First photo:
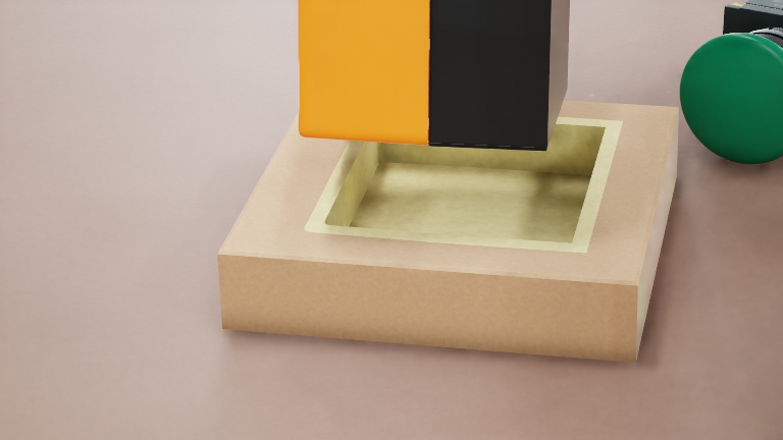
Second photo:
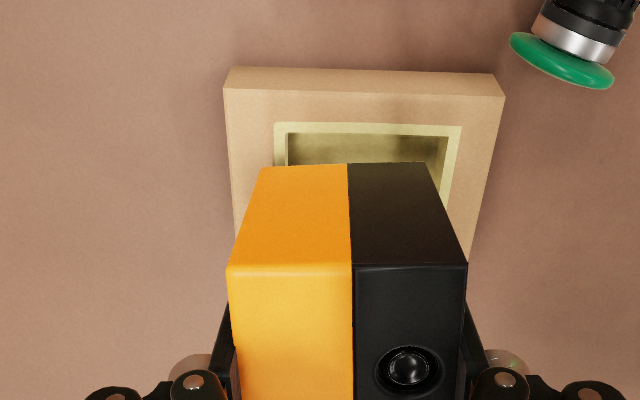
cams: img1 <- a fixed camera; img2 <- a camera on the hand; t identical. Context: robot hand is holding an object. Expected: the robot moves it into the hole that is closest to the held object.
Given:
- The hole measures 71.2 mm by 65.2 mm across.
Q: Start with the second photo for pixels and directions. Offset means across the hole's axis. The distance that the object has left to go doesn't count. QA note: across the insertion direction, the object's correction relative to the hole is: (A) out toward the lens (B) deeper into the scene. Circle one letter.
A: A
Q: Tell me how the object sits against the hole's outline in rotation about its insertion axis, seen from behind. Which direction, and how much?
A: Counterclockwise, 3 degrees
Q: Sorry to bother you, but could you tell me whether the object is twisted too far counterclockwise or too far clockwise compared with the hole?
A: Counterclockwise
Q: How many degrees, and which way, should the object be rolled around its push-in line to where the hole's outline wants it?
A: 3° clockwise.
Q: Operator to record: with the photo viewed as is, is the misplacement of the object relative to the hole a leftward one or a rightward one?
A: Leftward
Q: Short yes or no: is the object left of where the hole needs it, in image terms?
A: Yes
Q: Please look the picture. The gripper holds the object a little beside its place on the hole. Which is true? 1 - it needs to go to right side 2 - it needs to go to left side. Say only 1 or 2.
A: 1
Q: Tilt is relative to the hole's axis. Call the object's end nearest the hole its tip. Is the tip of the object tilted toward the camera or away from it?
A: away
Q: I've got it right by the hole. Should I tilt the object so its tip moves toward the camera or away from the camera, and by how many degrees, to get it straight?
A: Tip toward the camera, 11°
